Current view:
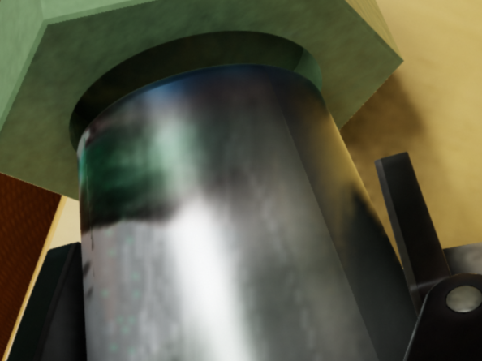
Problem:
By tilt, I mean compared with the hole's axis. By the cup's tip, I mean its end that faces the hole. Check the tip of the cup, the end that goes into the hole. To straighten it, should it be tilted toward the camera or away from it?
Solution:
Away from it
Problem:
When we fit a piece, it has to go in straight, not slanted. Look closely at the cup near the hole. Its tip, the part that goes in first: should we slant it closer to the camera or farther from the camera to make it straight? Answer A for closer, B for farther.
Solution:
B
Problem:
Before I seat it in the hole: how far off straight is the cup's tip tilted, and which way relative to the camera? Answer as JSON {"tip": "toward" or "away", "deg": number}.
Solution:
{"tip": "toward", "deg": 6}
